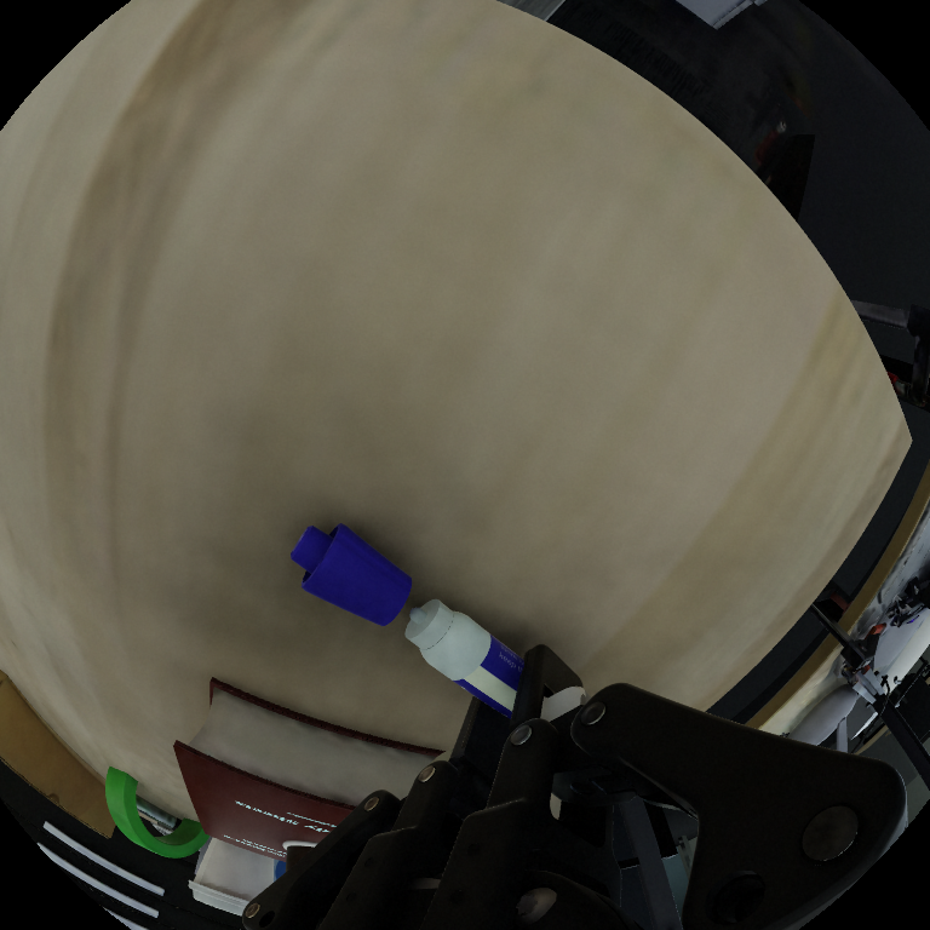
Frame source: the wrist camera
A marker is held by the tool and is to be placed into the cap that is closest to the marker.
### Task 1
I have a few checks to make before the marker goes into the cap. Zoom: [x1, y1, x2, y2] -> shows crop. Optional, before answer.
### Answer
[300, 500, 550, 750]
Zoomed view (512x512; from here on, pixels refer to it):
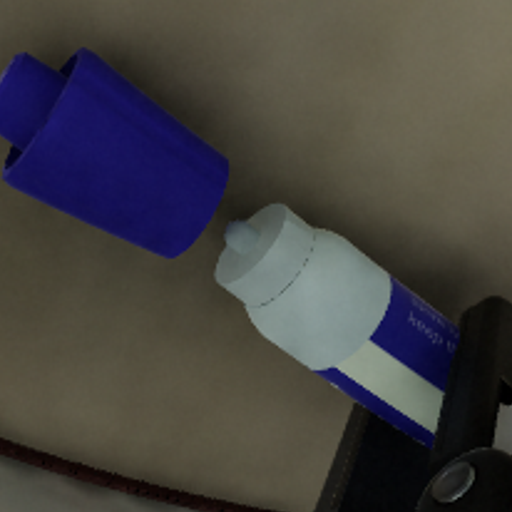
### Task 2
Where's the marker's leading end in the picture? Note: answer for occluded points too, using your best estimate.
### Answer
(228, 225)
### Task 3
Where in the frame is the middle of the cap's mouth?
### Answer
(193, 206)
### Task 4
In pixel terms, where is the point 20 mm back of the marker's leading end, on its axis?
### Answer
(337, 311)
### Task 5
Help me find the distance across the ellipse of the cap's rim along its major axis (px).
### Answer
107
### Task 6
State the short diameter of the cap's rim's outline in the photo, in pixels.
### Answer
36
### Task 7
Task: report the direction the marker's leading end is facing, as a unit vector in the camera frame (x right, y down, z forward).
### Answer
[-0.69, -0.70, -0.18]
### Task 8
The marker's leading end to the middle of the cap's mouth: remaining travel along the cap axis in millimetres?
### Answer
5 mm
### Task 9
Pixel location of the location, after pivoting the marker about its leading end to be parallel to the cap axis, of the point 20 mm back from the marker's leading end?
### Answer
(347, 289)
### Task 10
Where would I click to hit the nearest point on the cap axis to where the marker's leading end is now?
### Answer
(228, 226)
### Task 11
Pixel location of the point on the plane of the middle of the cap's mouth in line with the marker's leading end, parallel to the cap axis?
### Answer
(193, 205)
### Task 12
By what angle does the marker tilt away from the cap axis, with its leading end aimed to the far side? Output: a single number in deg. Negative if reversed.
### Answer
3
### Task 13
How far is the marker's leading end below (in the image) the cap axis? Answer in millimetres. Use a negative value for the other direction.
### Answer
0
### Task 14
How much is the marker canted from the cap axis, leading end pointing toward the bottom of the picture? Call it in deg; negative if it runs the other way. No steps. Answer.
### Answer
-10
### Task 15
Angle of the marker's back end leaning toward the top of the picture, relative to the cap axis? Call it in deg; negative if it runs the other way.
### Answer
-10
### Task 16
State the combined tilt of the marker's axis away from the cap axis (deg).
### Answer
10
